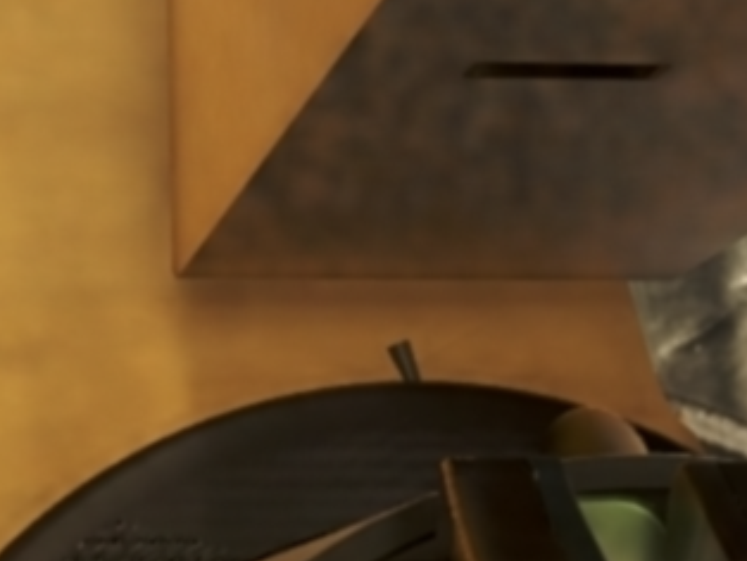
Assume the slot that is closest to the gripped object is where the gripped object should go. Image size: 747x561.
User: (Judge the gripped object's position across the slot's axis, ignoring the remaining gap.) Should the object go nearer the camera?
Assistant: No
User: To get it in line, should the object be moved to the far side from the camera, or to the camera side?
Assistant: To the far side from the camera, 3.4 mm.
